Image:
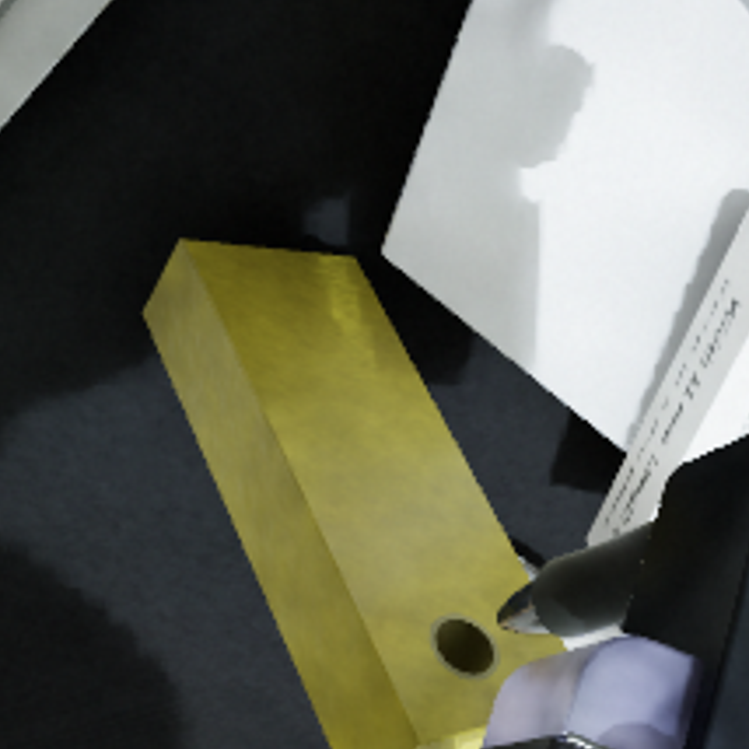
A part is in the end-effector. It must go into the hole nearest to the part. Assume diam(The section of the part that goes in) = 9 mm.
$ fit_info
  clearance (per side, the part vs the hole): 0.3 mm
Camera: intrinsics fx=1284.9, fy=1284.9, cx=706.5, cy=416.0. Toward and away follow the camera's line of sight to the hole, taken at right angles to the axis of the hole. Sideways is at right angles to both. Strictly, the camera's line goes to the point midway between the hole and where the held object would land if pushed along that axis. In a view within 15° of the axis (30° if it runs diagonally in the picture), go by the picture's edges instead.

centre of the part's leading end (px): (507, 618)
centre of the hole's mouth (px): (464, 646)
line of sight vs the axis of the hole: 46°
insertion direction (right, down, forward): [-0.58, 0.65, 0.49]
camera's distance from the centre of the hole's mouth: 19.8 cm
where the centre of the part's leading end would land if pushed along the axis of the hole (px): (485, 643)
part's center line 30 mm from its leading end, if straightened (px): (617, 492)
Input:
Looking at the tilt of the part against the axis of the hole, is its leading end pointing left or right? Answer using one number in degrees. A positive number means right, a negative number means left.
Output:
-14
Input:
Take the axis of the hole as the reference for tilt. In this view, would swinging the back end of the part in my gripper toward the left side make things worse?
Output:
No
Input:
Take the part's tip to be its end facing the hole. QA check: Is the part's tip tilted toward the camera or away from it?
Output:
The tip is tilted 23° away from the camera.
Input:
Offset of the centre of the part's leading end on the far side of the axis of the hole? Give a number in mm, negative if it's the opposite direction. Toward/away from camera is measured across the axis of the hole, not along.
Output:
3.3
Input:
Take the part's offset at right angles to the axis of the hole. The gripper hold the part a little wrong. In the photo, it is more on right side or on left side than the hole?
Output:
Right side
